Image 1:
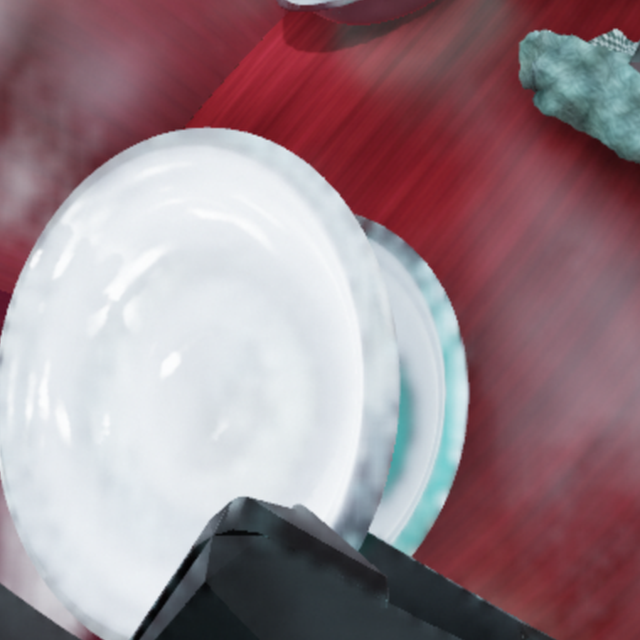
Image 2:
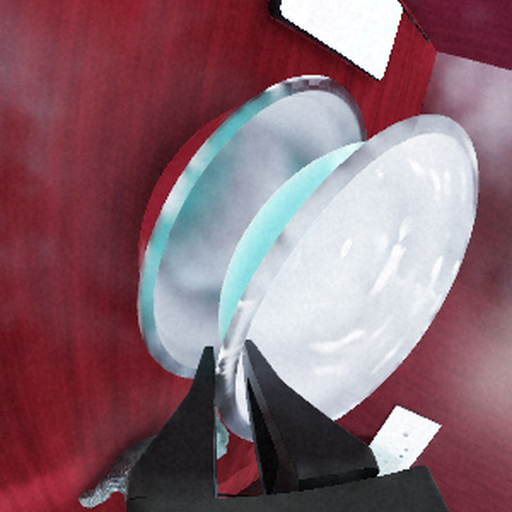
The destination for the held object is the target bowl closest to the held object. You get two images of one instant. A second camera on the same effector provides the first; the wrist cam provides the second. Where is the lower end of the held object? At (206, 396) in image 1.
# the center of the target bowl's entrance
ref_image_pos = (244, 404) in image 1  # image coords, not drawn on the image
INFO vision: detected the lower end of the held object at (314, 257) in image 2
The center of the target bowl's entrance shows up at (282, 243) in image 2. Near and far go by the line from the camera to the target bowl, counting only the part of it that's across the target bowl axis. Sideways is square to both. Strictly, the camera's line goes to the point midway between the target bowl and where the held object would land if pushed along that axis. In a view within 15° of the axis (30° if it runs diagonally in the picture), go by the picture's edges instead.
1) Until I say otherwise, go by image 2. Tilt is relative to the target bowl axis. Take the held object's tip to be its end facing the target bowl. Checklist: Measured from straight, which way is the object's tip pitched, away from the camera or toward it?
The tip is pitched 12° away from the camera.

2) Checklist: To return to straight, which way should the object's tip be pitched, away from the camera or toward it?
The tip should be pitched 12° toward the camera.

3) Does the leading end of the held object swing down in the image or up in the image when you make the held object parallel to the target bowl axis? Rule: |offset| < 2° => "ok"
Down

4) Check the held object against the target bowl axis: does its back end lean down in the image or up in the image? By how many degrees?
5° down

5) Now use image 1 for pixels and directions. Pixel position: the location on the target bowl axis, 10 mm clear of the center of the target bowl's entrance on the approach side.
(228, 399)

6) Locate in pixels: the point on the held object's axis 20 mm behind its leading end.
(171, 393)

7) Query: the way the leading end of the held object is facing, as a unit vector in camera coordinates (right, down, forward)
[0.58, 0.05, 0.82]

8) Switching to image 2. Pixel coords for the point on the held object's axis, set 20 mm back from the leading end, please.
(341, 275)

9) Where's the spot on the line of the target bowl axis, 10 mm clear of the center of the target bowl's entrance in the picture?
(297, 251)

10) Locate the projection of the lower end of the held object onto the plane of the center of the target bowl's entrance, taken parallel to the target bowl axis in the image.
(284, 240)

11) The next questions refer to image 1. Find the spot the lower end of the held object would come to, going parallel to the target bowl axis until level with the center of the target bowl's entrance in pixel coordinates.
(241, 407)

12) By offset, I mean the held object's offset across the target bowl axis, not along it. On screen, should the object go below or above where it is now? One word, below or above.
above

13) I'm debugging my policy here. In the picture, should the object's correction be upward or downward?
Upward
